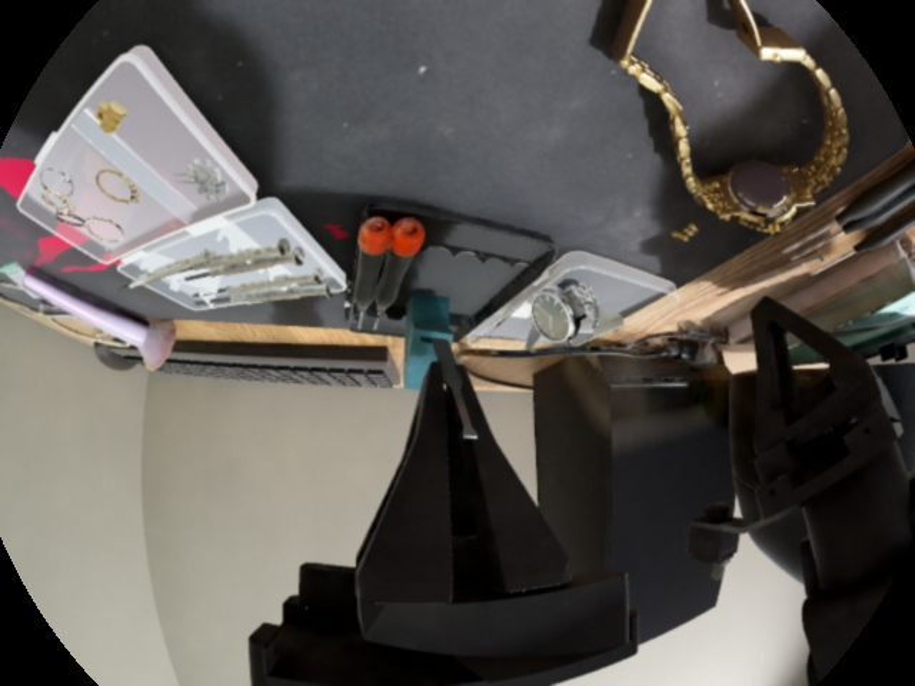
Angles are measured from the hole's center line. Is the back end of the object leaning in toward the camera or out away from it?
away
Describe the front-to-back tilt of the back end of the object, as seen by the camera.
Leaning away from the camera
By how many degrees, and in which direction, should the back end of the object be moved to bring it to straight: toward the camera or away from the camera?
6°, toward the camera
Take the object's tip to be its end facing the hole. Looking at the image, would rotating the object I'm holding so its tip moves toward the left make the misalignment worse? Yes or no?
No
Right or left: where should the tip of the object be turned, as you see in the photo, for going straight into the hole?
left
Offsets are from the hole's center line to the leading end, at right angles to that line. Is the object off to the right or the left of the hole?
It's off to the right.
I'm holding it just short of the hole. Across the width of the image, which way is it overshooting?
To the right.
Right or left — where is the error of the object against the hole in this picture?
Right
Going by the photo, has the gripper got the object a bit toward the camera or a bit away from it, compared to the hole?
A bit toward the camera, 3 mm.
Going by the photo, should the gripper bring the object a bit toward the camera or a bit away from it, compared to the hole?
A bit away from the camera, 3 mm.
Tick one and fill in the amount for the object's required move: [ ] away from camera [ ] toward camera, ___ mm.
Away from camera, 3 mm
